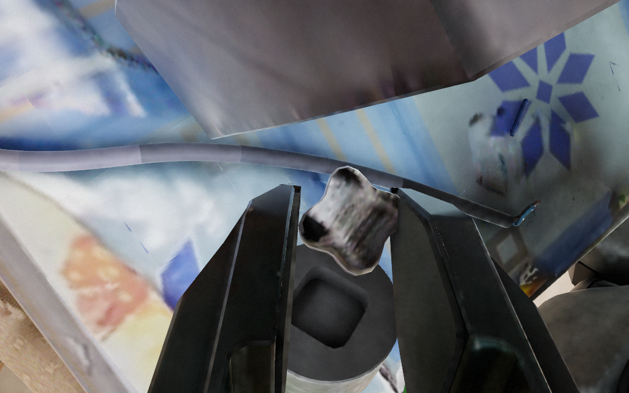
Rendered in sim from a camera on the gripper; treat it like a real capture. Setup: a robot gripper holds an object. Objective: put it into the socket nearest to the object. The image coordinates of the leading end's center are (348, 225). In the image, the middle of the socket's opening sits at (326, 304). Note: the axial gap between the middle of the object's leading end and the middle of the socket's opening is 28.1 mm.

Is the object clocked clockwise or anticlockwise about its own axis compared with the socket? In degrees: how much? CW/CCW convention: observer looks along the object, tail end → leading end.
clockwise, 1°
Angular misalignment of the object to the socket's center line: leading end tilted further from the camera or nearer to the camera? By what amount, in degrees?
further, 25°
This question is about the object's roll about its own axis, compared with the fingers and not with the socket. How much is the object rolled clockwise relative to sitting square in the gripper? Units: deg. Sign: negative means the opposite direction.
31
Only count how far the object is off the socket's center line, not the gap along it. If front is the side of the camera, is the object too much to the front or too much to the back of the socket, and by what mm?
Too much to the back, 7.3 mm.
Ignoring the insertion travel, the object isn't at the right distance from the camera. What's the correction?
Bring it closer to the camera.
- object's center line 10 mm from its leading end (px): (353, 219)
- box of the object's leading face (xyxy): [292, 171, 404, 283]
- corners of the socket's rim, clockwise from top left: (315, 260), (374, 295), (339, 354), (276, 314)
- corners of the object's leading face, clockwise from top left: (337, 171), (404, 215), (360, 283), (292, 236)
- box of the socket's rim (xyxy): [276, 260, 374, 354]
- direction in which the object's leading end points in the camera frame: [-0.03, 0.20, 0.98]
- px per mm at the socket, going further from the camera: 3.5
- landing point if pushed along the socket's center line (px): (334, 281)
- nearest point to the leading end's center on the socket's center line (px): (340, 252)
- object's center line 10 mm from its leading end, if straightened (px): (355, 200)
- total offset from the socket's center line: 7.3 mm
